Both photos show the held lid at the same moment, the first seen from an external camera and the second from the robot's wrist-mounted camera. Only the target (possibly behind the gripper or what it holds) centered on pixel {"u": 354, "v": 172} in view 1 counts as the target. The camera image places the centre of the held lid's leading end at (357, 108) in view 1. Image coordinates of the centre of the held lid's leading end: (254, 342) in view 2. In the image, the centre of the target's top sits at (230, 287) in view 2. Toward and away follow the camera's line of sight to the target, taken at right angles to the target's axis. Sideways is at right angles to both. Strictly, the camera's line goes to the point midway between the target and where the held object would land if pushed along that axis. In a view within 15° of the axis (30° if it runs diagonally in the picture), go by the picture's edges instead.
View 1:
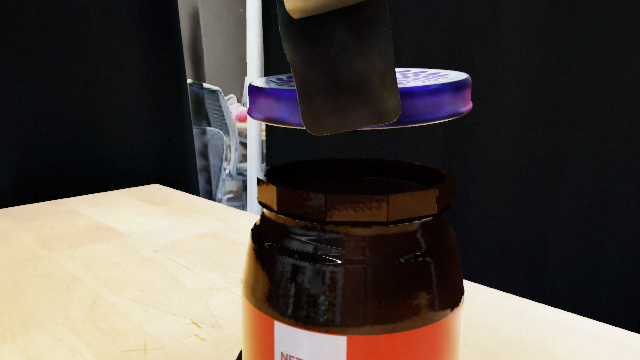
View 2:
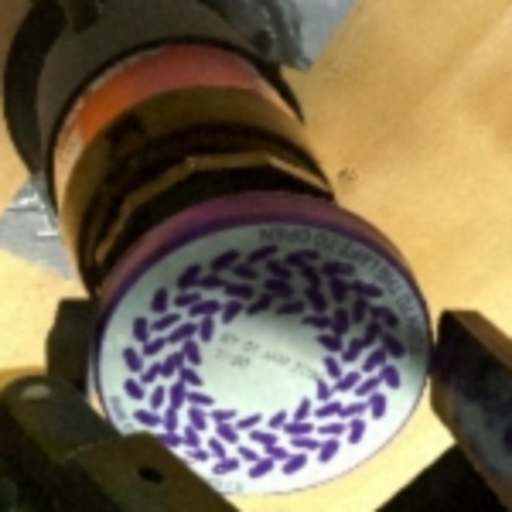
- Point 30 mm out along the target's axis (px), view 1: (356, 74)
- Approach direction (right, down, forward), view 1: [0.00, 0.98, 0.21]
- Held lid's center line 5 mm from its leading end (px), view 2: (259, 356)
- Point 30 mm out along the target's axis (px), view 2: (267, 371)
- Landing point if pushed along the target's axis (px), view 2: (231, 289)
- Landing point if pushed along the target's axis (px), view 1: (356, 172)
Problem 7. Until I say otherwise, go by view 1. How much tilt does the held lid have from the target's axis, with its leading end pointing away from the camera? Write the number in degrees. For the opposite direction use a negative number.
6
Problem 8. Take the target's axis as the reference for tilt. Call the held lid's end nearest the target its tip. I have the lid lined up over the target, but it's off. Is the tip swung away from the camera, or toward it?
Away from the camera.
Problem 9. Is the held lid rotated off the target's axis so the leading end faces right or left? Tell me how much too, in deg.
2° right
